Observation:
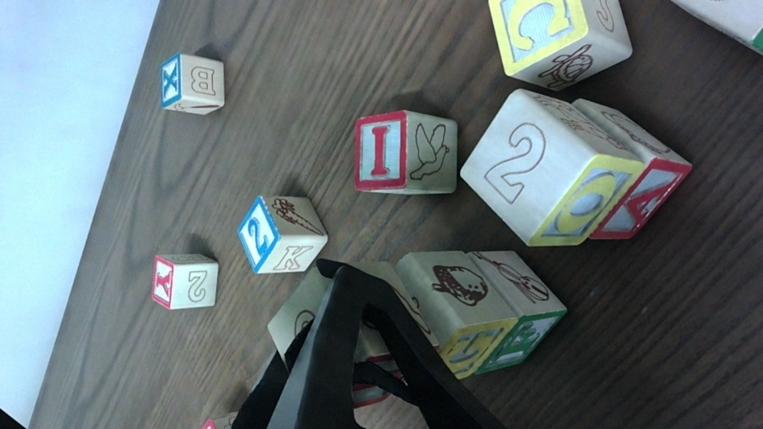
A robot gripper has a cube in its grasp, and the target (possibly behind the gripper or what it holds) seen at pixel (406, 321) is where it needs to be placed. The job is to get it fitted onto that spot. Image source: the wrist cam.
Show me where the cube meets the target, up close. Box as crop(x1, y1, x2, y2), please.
crop(300, 189, 540, 429)
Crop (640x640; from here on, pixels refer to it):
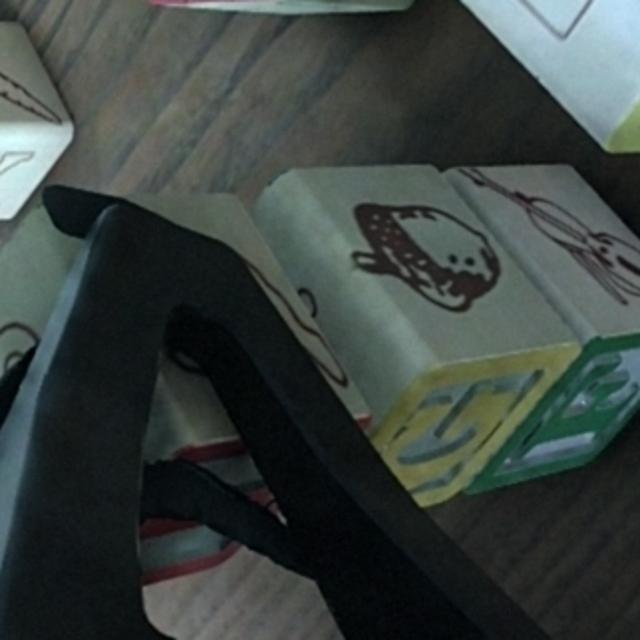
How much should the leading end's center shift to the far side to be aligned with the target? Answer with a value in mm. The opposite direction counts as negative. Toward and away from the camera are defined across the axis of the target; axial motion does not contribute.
-1.7
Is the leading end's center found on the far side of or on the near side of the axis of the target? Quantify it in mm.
Far side, 1.7 mm
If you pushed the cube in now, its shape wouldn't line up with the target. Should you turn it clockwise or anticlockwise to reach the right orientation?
Turn it anticlockwise.
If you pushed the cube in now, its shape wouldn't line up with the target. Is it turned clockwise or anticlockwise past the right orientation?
It's turned clockwise past it.
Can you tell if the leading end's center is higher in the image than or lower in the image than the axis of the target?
Lower
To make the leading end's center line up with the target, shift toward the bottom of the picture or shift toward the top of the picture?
Up
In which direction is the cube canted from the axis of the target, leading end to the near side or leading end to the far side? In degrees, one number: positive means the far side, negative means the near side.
4
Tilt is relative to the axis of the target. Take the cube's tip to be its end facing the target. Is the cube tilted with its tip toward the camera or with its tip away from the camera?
It's tilted 4° with its tip away from the camera.
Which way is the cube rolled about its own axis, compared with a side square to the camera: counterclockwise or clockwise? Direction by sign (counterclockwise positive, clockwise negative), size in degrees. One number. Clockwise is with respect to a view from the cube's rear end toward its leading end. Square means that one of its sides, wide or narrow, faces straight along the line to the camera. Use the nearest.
30
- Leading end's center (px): (233, 379)
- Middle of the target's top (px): (282, 354)
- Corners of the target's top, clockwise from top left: (274, 169), (427, 373), (290, 542), (160, 337)
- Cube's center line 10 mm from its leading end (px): (171, 387)
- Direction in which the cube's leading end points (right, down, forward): [0.68, 0.05, 0.73]
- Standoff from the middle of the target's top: 6.6 mm
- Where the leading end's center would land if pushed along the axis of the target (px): (274, 372)
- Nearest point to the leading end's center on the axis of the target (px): (241, 360)
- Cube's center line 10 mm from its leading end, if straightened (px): (167, 389)
